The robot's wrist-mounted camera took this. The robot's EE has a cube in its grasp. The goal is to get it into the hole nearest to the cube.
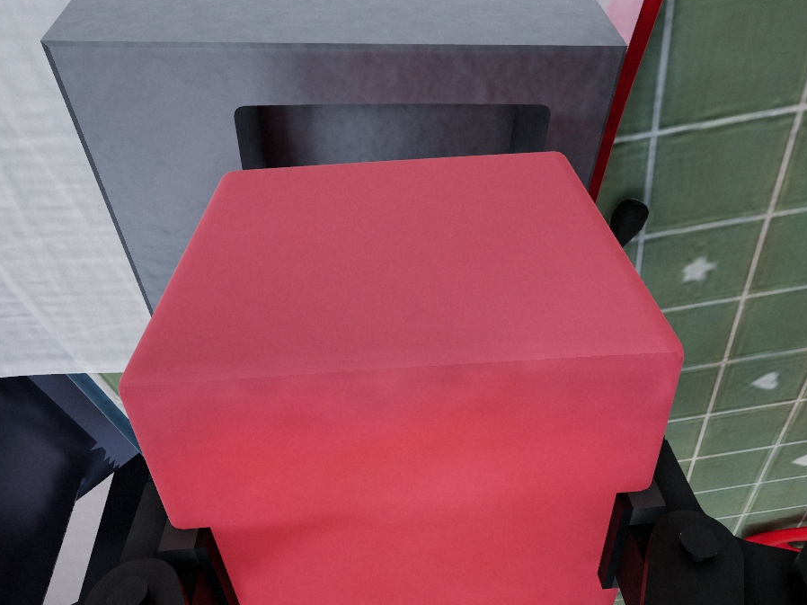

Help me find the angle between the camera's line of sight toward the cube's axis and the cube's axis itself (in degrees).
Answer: 35 degrees
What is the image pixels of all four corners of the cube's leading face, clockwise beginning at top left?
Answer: (216, 164), (562, 148), (535, 388), (272, 407)
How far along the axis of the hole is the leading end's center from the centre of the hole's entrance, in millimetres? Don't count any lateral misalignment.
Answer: 33.1 mm
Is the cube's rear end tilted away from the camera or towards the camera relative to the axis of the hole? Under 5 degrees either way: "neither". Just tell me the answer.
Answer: towards
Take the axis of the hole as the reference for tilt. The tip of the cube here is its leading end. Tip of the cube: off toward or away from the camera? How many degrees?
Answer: Away, 10°
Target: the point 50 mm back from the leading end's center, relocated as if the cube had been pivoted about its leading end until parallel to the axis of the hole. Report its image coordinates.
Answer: (414, 484)
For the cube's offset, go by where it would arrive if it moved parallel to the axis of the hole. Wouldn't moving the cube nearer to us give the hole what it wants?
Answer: No
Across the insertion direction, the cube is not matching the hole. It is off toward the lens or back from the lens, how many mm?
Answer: Toward the lens, 6.7 mm.
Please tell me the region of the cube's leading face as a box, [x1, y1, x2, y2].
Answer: [216, 148, 562, 407]
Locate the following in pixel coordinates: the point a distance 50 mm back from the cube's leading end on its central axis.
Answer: (412, 456)
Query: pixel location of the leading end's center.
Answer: (400, 293)
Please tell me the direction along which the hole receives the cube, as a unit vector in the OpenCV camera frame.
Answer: [-0.10, -0.72, 0.69]
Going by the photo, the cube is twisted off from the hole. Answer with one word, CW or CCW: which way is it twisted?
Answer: CCW
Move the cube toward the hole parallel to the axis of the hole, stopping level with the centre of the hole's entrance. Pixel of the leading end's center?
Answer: (393, 208)
